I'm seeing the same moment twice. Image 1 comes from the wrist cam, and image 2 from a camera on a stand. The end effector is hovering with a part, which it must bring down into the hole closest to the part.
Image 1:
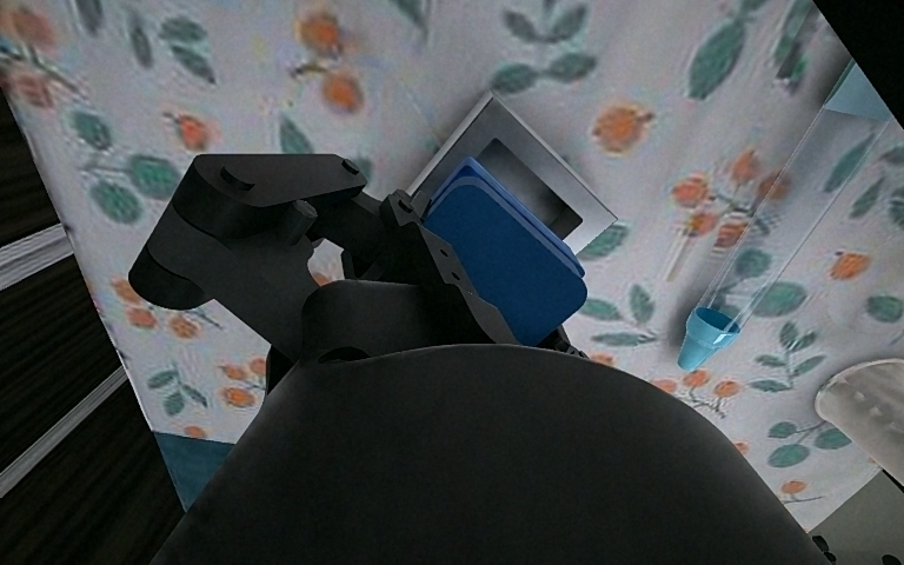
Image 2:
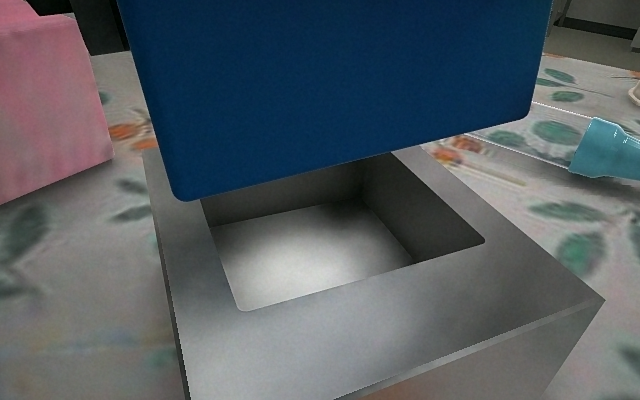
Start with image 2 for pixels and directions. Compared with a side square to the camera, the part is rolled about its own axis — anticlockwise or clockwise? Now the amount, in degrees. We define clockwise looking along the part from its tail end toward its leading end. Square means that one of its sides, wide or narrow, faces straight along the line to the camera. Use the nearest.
Anticlockwise, 20°
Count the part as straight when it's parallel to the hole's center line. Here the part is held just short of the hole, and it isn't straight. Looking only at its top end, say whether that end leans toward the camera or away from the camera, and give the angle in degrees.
Away from the camera, 2°
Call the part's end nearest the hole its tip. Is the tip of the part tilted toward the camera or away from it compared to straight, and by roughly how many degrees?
Toward the camera, 2°
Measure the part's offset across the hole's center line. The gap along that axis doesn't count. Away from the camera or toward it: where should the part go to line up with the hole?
Away from it
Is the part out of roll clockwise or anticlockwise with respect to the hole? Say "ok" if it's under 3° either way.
ok
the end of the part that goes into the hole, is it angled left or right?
right
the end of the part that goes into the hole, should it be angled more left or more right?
left
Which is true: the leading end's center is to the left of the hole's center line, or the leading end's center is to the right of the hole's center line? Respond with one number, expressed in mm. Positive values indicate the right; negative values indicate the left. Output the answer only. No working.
-5
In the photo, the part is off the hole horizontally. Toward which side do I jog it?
The right side
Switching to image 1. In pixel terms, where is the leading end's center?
(474,252)
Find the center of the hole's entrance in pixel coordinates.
(497,225)
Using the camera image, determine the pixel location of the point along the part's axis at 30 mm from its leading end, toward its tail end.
(474,278)
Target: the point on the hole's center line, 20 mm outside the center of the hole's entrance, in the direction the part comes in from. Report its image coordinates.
(499,240)
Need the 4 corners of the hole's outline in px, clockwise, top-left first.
(494,135), (585,220), (500,296), (413,229)
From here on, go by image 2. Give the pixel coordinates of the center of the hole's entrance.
(322,197)
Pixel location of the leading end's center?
(306,99)
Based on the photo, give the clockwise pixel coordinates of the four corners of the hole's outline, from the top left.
(186,159), (369,131), (489,242), (237,315)
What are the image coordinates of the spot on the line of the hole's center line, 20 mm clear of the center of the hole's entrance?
(327,134)
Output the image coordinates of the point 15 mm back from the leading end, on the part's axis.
(302,27)
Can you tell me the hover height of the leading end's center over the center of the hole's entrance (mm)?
34 mm
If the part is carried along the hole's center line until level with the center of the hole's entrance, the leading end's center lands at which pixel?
(302,220)
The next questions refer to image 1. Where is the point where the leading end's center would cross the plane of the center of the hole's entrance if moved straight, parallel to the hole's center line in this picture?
(474,224)
